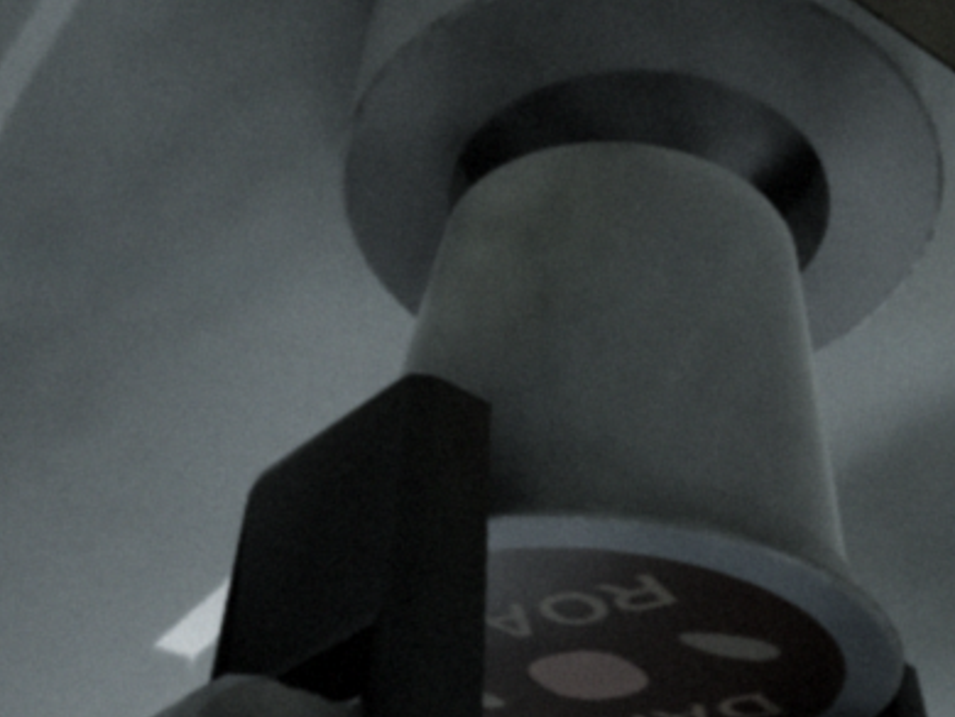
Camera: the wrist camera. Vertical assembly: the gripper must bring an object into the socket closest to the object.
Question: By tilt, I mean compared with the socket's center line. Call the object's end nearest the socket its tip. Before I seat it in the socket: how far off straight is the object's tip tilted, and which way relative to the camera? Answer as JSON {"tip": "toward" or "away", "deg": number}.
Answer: {"tip": "toward", "deg": 2}
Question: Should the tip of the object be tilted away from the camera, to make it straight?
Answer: Yes
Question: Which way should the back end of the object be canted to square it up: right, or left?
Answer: It should be canted right.
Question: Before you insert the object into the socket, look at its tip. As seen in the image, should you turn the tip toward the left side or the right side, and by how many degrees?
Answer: The left side, 2 degrees
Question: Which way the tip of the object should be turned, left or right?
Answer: It should be turned to the left.
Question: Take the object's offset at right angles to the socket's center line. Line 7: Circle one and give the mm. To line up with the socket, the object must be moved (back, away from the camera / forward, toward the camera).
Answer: Forward, toward the camera, 3 mm
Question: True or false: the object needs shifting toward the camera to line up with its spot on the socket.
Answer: True
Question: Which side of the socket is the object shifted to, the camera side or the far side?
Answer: The far side, 3 mm.
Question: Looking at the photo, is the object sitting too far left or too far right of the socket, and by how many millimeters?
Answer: Too far left, 2 mm
